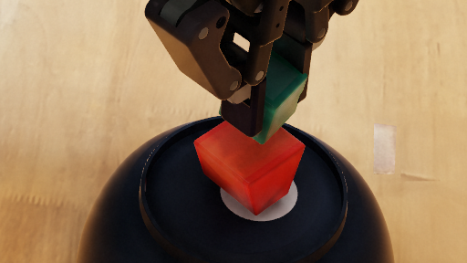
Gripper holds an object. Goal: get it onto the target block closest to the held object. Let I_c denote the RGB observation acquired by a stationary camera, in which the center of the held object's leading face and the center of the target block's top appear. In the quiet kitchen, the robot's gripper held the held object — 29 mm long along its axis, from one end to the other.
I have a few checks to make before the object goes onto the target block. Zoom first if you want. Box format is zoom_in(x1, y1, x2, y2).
zoom_in(170, 0, 370, 200)
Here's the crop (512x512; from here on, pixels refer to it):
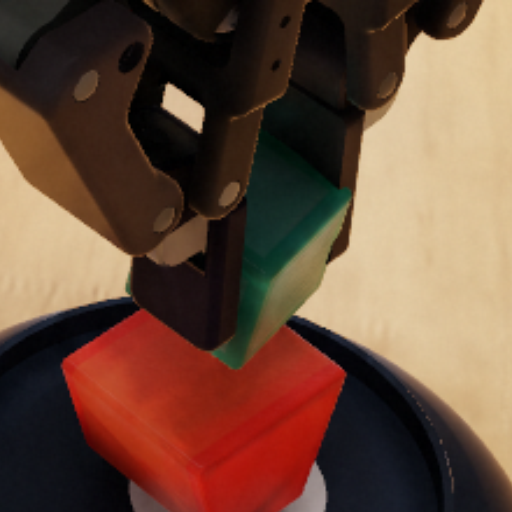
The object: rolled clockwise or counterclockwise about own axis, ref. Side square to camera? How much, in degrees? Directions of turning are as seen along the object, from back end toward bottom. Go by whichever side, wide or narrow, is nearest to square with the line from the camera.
22.1 deg clockwise
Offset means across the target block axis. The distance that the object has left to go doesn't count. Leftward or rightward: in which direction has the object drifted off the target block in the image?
Rightward
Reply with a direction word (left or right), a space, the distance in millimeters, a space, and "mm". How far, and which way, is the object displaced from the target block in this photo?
right 1.8 mm
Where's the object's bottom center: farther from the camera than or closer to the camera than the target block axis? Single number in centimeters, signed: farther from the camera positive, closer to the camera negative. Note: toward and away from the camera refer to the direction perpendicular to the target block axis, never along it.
0.59
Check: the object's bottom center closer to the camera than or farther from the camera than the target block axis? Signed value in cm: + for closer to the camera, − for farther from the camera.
-0.59
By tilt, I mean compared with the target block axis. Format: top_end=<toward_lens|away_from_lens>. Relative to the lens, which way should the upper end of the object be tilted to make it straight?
top_end=away_from_lens
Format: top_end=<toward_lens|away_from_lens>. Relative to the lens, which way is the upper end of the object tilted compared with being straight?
top_end=toward_lens
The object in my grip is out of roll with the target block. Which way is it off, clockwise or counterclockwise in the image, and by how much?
Counterclockwise, by 10.1°.
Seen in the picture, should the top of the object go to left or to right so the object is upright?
left
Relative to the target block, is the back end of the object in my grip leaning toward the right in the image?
Yes
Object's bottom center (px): (222, 289)
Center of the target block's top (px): (204, 364)
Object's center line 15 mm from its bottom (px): (237, 240)
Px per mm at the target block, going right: 5.3
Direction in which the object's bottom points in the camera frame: [-0.18, 0.58, 0.79]
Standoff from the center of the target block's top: 1.45 cm
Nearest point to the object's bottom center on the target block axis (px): (210, 310)
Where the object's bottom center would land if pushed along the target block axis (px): (216, 343)
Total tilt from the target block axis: 10.1 deg
